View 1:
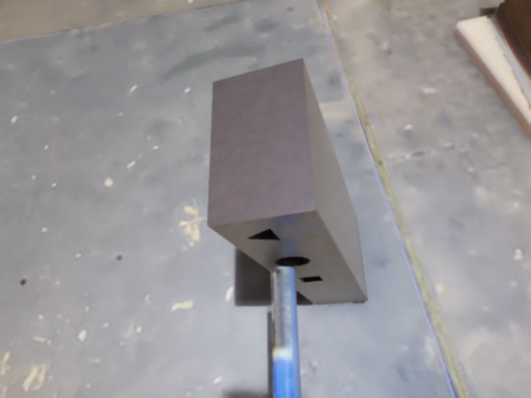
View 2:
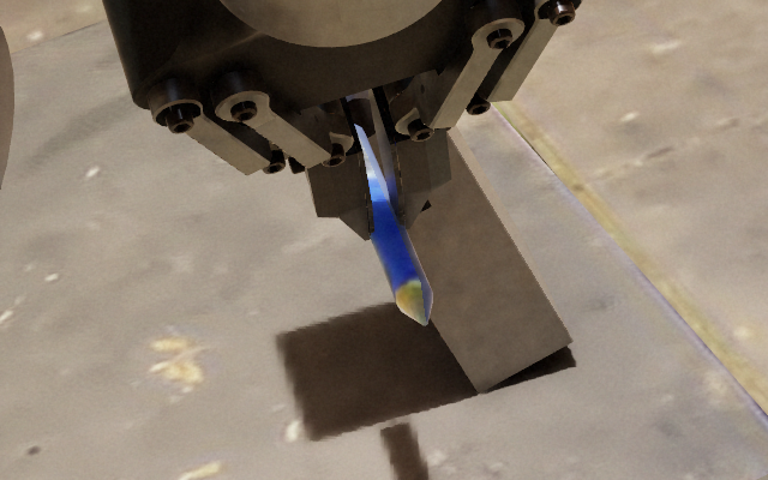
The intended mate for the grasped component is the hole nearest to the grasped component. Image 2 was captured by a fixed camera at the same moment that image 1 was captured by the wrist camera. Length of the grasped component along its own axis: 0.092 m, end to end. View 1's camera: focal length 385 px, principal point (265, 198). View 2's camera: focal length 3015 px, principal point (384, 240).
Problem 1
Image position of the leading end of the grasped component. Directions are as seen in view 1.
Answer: (282, 270)

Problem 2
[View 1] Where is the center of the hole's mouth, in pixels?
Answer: (292, 261)

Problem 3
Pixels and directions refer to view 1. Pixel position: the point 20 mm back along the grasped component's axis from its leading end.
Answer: (285, 330)

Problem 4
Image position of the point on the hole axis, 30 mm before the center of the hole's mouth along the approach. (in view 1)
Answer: (297, 356)

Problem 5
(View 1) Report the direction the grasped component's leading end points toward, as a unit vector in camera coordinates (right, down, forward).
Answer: [-0.01, -0.87, 0.49]

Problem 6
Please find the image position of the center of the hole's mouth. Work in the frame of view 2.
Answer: (358, 119)

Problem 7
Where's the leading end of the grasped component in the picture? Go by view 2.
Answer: (348, 138)

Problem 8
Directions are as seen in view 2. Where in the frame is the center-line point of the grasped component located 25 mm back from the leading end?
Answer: (368, 185)

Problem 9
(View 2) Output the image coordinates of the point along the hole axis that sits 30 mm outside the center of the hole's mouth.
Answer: (384, 183)

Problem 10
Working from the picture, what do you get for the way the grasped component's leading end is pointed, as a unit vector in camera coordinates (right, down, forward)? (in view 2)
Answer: [-0.19, -0.47, 0.86]

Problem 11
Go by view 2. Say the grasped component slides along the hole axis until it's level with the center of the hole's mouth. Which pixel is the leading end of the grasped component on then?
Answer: (347, 134)

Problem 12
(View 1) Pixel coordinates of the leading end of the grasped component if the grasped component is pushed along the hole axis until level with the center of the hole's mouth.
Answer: (282, 264)

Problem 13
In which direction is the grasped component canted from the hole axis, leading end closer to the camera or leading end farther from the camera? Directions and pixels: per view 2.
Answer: Farther

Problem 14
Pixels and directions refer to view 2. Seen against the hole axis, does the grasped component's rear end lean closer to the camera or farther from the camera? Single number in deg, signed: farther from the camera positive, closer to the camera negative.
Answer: -5

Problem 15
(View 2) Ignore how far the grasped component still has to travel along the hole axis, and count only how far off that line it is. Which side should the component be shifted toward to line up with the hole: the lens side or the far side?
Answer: the lens side

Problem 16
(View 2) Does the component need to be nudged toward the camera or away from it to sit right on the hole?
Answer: Toward it
